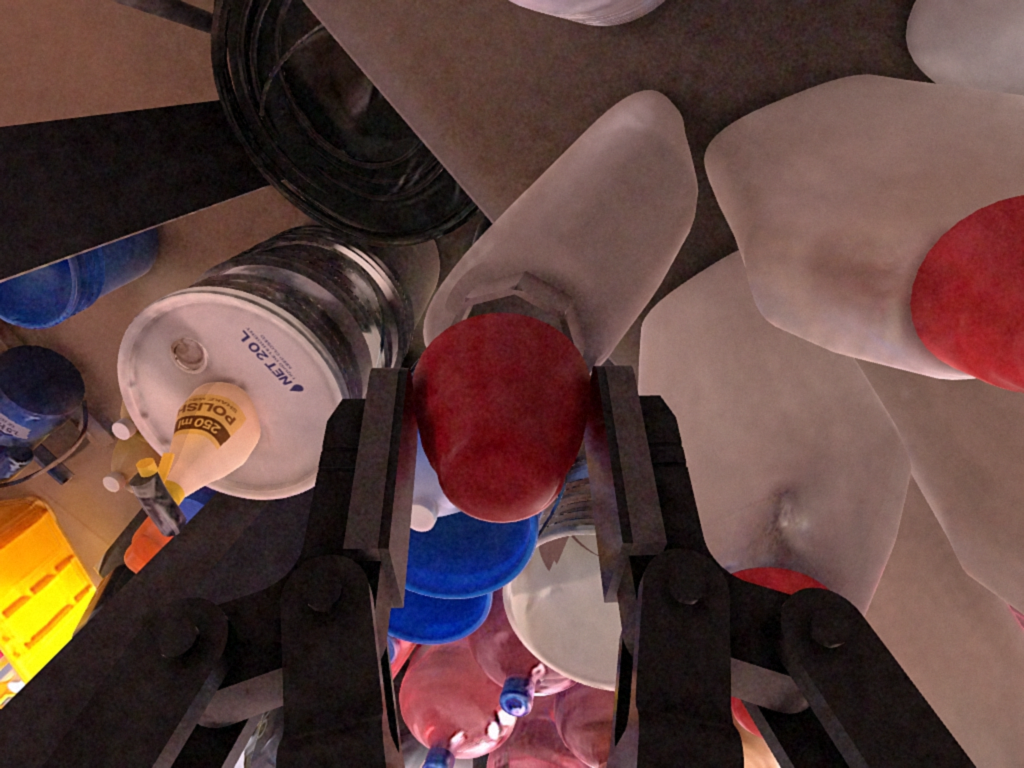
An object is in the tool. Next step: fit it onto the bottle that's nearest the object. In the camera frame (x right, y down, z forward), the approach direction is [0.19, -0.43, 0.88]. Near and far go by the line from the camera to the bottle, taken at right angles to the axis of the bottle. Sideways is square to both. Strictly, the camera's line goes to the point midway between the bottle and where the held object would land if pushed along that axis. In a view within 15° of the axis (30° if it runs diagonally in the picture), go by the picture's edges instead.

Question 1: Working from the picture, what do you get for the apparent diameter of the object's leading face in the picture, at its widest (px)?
179
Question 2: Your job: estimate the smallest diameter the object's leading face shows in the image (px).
155
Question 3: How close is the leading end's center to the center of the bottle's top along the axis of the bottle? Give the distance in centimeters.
0.82 cm
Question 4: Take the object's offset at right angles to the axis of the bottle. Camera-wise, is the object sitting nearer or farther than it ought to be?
farther
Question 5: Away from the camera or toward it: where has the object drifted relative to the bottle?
Away from it
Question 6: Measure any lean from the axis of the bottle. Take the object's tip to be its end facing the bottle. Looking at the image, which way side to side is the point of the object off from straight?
Left
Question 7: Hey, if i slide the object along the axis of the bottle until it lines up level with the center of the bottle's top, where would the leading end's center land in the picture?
[509, 375]
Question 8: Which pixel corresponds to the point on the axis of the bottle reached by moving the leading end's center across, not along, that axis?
[500, 370]
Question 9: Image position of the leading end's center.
[501, 393]
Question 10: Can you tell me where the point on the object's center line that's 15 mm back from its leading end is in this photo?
[501, 435]
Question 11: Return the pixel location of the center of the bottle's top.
[509, 354]
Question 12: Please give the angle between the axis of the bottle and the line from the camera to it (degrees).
26
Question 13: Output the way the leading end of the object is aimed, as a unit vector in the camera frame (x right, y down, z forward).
[-0.01, -0.48, 0.88]
